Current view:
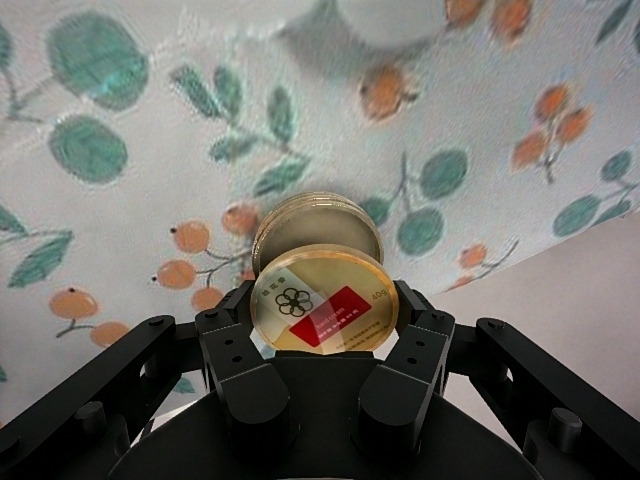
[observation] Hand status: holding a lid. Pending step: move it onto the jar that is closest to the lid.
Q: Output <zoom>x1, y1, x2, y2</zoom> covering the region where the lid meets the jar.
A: <zoom>190, 150, 440, 400</zoom>
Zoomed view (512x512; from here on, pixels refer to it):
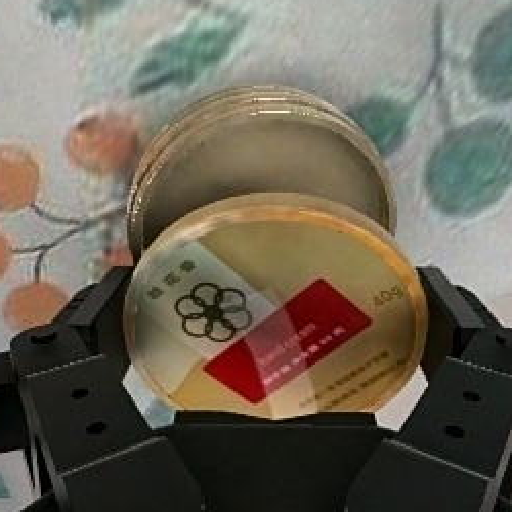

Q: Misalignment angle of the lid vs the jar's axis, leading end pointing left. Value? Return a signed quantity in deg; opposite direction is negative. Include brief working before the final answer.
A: Leading end at (275, 319)
10 mm back along its center line: (275, 348)
If it were straight, that would be at (283, 346)
The difference has a component of 8.3 px left
At about 4.2 px/mm, that's 8.3 / 4.2 = 2.0 mm
Its tail end leans asin(2.0 / 10) = 12° that way, so its leading end points right
Answer: -12

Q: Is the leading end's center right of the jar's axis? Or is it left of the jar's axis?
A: Left

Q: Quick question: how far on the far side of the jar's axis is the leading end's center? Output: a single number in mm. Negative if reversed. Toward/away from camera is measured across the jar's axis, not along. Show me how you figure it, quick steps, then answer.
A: Leading end at (275, 319), jar at (269, 239)
Gap along the axis ≈ 13.4 mm
Pushed straight on, it lands at (265, 287)
Its miss has a component of 44.1 px farther from the camera
Scale that way ≈ 3.01 px/mm
Offset = 44.1 / 3.01 = 14.7 mm
Answer: +14.7

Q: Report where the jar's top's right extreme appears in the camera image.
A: (397, 197)

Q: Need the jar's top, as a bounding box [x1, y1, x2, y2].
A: [130, 109, 396, 344]

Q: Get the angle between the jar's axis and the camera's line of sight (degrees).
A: 34

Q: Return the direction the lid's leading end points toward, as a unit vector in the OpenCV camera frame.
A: [0.01, -0.47, 0.88]

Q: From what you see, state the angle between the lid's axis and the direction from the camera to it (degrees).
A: 42
